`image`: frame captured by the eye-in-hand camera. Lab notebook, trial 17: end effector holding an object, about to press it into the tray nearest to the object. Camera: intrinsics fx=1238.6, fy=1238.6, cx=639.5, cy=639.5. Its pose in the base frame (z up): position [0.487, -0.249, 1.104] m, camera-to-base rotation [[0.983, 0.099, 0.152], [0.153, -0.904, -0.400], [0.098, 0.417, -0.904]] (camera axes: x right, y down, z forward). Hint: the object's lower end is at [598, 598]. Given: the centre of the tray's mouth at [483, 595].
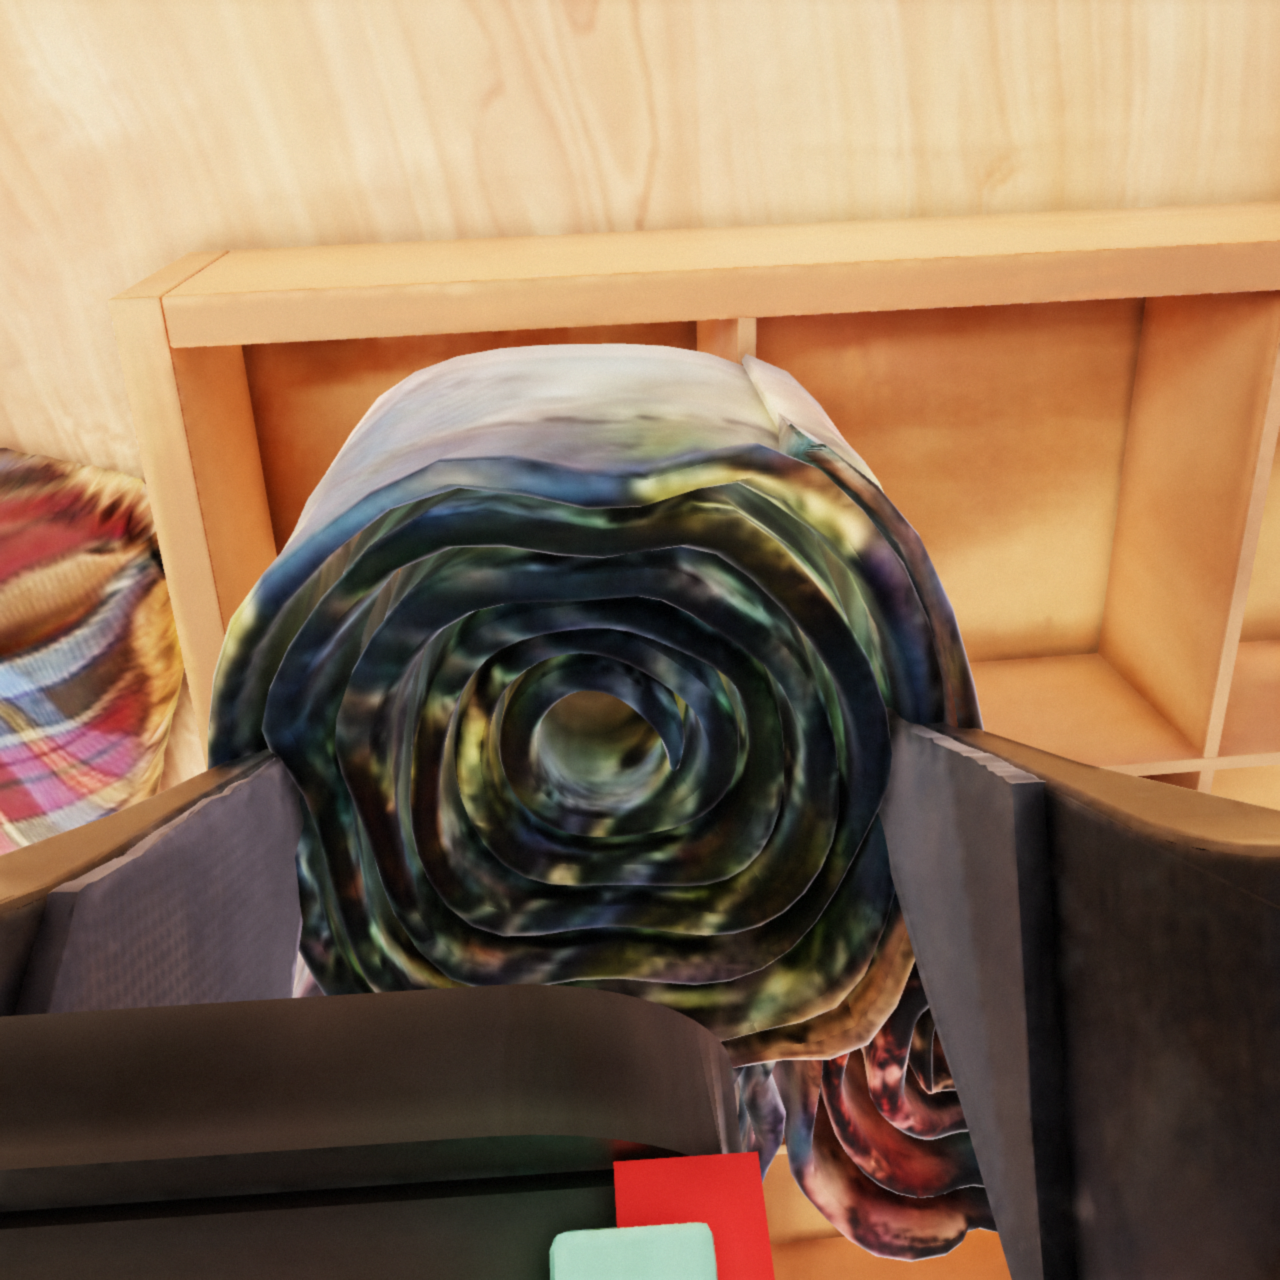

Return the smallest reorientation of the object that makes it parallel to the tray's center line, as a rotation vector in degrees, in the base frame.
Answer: [0, 3, 0]
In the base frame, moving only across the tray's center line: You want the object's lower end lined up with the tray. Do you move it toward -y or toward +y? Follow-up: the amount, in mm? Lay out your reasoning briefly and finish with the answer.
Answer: Move to the right ≈ -17.7 mm, along [0.98, 0.18, 0.00]
Move away from the viewer ≈ -0.3 mm, along [0.18, -0.98, 0.00]
y: -17.7 × 0.18 + -0.3 × -0.98 = -2.9 mm
So: -y, 2.9 mm
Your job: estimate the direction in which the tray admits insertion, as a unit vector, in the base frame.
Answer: [0.00, 0.00, -1.00]
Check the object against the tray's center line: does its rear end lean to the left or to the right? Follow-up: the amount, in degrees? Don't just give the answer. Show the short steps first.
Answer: Leading end at [598, 598]
50 mm back along its center line: [603, 763]
If it were straight, that would be at [627, 762]
The difference has a component of 23.2 px to the left
At about 8.46 px/mm, that's 23.2 / 8.46 = 2.7 mm
Its rear end leans asin(2.7 / 50) = 3° that way, so its leading end points to the right
So: left, 3°
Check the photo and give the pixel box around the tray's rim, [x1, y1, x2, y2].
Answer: [167, 315, 740, 836]
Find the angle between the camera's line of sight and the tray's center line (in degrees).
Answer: 23°
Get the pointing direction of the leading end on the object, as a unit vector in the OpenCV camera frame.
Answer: [-0.04, -0.42, 0.91]
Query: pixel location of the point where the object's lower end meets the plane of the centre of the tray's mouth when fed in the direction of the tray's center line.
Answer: [596, 590]
